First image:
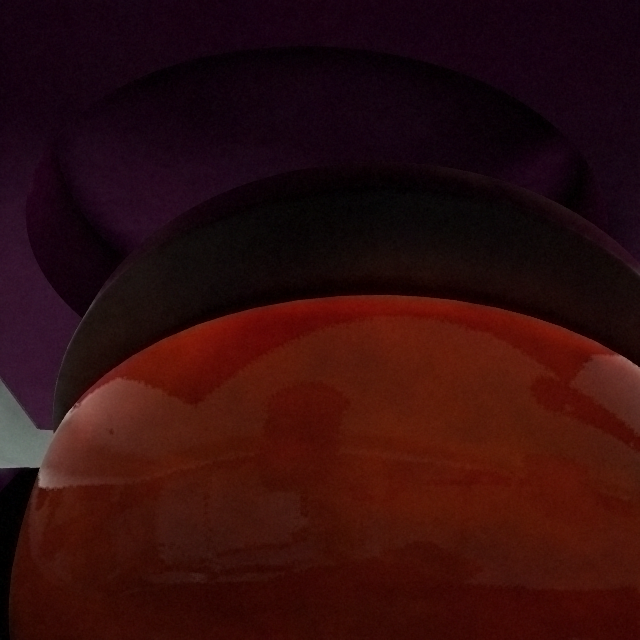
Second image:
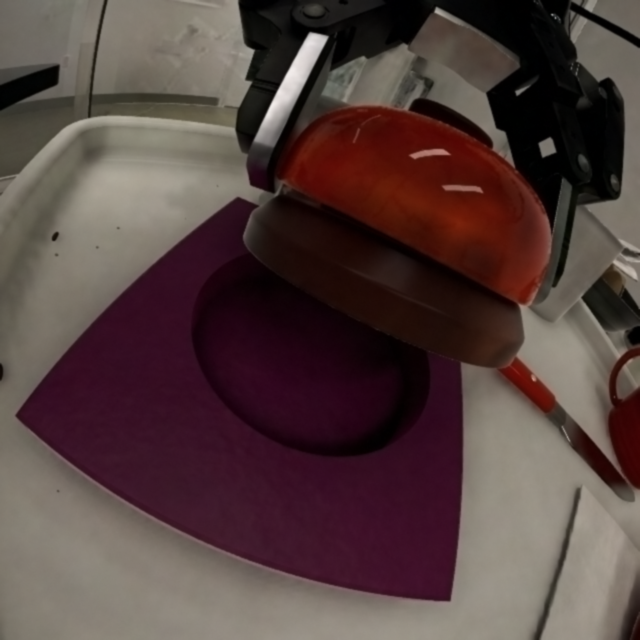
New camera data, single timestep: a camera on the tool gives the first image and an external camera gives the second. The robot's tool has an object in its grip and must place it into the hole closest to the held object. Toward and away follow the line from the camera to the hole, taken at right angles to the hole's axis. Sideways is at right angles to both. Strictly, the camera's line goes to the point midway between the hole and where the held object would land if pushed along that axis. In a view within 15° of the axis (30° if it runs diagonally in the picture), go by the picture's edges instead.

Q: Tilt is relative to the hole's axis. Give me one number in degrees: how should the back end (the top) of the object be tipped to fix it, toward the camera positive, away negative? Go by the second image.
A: +23°
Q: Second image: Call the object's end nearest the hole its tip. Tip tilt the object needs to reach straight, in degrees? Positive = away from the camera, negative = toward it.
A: +23°
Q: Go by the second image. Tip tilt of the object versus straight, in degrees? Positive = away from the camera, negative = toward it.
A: -23°
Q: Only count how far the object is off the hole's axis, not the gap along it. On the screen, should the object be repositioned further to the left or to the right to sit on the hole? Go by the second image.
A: It should be repositioned further to the left.
